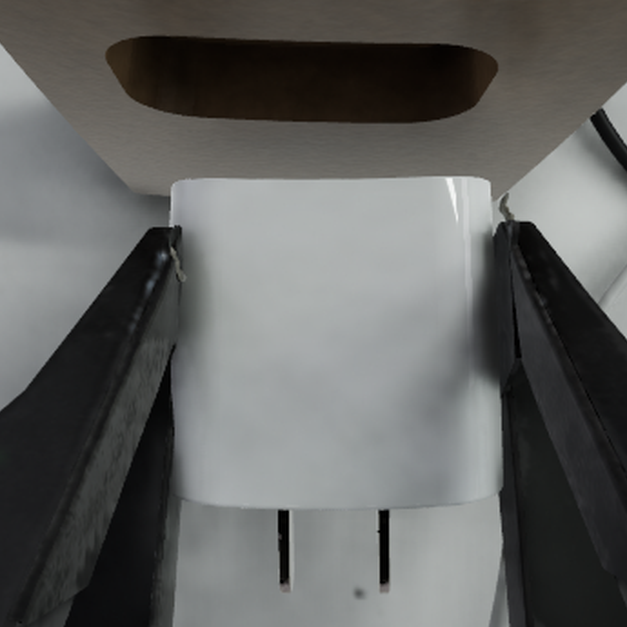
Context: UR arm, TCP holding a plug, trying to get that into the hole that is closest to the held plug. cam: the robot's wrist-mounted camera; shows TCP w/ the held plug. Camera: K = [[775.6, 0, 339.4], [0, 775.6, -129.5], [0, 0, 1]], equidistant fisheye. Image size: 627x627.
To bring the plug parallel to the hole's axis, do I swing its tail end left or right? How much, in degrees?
Left, 1°
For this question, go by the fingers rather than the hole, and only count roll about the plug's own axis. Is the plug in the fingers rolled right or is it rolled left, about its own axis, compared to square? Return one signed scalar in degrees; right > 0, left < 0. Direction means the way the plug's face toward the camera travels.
-2
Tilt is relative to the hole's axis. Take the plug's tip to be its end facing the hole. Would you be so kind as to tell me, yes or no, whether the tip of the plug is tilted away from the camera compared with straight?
No
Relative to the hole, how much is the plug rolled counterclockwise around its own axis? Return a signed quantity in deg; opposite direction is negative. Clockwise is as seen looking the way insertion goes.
+4
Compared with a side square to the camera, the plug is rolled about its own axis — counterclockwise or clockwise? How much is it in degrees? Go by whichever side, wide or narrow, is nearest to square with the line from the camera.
Counterclockwise, 2°
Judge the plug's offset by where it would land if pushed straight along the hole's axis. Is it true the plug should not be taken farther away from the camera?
Yes
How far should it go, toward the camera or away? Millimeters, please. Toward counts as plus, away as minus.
+24 mm
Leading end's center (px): (331, 194)
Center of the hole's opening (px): (301, 87)
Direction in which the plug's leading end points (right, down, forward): [-0.01, -0.85, 0.53]
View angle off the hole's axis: 71°
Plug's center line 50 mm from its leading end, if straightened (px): (328, 545)
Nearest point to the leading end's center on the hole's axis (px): (299, 150)
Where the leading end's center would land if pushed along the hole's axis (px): (332, 142)
